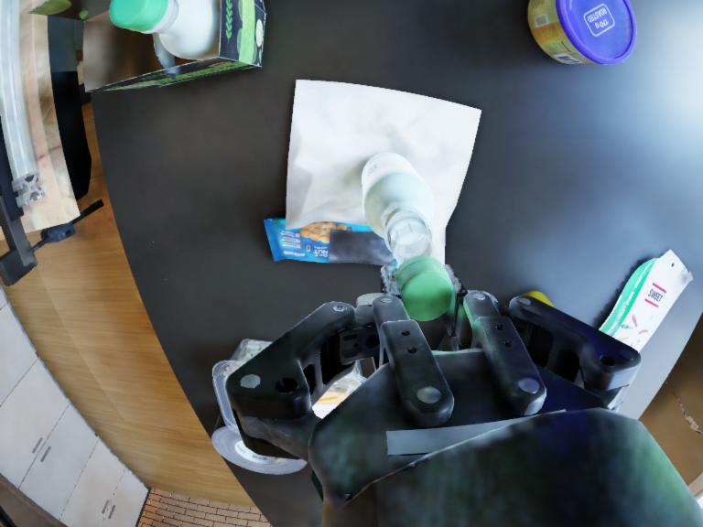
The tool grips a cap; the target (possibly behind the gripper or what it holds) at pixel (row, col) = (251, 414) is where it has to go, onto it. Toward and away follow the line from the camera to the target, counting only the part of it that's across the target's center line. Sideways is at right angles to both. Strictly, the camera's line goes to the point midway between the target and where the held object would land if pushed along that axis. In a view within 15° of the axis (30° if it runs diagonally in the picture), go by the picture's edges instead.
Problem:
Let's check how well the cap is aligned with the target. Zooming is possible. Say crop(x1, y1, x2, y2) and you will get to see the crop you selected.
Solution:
crop(320, 200, 470, 350)
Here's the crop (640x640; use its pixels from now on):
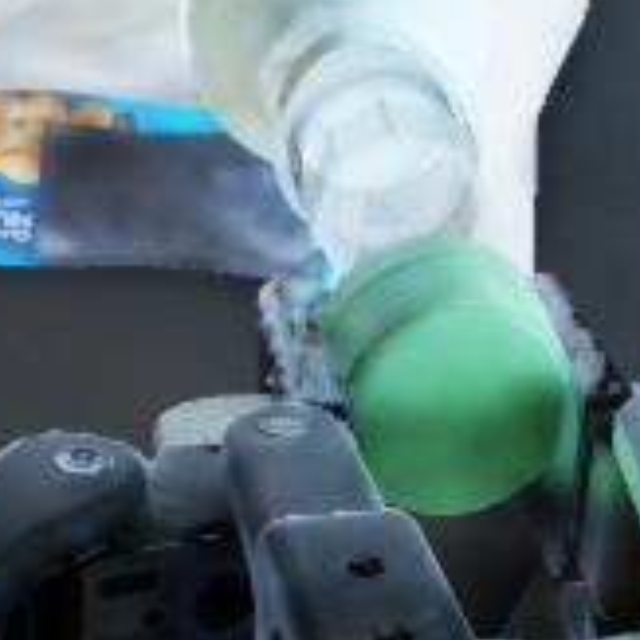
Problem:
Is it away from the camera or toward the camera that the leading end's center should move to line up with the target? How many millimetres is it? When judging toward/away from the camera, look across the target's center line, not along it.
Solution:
Toward, 12.3 mm
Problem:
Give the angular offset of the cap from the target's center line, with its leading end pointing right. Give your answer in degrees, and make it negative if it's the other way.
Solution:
-2
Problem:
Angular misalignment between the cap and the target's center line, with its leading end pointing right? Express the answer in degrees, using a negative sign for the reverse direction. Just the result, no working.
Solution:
-2
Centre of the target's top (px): (403, 218)
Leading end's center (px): (428, 340)
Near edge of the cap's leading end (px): (395, 240)
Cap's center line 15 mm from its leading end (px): (453, 405)
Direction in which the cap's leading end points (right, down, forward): [0.01, -0.40, 0.92]
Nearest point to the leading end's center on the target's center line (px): (412, 243)
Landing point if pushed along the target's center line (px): (419, 312)
